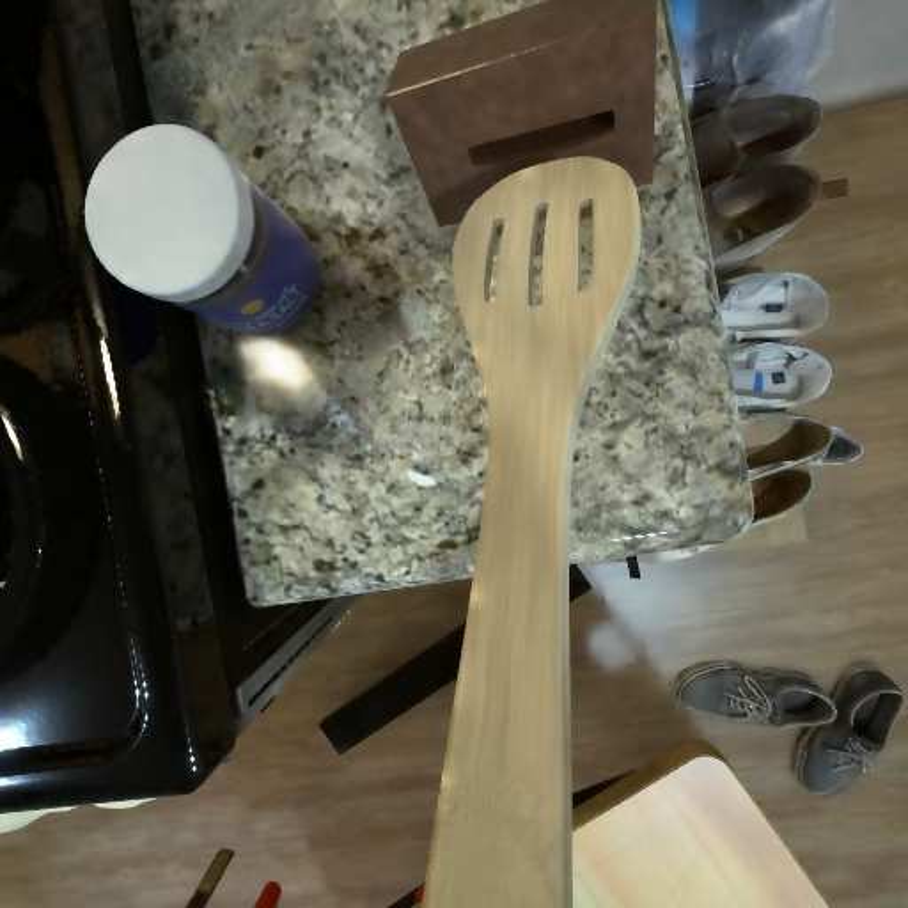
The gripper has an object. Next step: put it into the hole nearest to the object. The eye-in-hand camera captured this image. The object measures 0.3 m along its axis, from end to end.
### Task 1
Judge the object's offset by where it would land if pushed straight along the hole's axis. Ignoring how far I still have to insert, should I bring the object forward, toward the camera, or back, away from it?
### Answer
I should bring it back.
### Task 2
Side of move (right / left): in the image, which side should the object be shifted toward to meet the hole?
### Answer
Left
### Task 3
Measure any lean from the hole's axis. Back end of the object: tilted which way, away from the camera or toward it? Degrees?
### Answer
Toward the camera, 4.5°
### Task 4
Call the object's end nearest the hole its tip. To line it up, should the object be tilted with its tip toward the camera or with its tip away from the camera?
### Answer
Tilt it 4.5° with its tip toward the camera.
